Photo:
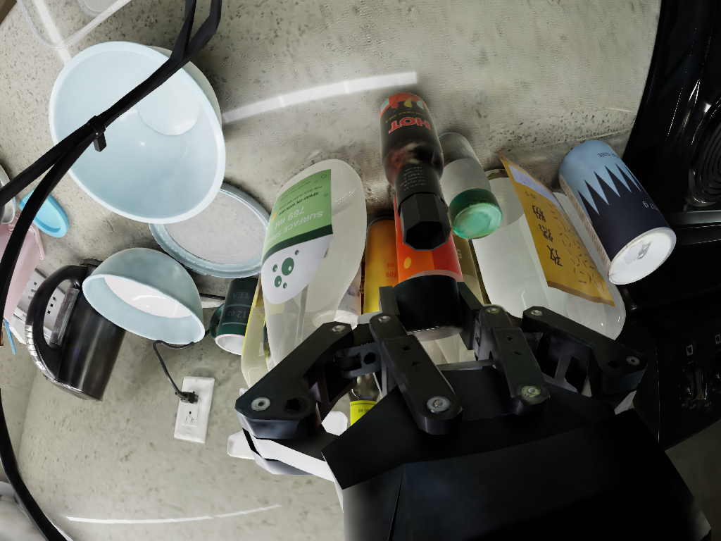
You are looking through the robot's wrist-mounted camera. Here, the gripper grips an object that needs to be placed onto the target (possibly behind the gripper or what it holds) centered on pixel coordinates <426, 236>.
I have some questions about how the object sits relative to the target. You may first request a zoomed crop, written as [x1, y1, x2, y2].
[340, 140, 540, 340]
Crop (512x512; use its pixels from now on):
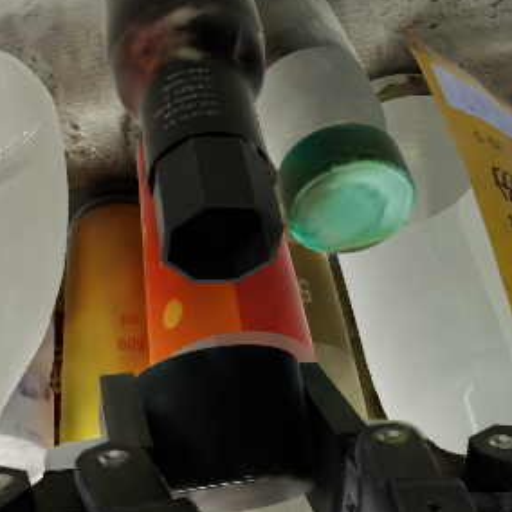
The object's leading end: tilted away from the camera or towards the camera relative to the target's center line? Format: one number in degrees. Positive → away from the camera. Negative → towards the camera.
-13
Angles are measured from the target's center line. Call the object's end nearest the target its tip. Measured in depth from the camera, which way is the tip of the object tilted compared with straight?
Toward the camera
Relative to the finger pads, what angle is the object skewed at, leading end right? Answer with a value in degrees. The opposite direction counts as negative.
-1
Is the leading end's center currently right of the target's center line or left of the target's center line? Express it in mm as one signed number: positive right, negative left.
-5.7
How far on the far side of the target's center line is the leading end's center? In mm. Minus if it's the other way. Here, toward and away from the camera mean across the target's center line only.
0.4
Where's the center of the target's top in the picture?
[221, 245]
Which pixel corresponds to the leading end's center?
[215, 376]
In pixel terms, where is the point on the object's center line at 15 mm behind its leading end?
[225, 448]
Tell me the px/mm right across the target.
4.4
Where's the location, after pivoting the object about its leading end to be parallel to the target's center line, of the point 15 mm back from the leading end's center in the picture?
[223, 442]
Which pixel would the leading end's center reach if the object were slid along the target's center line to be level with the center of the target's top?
[197, 250]
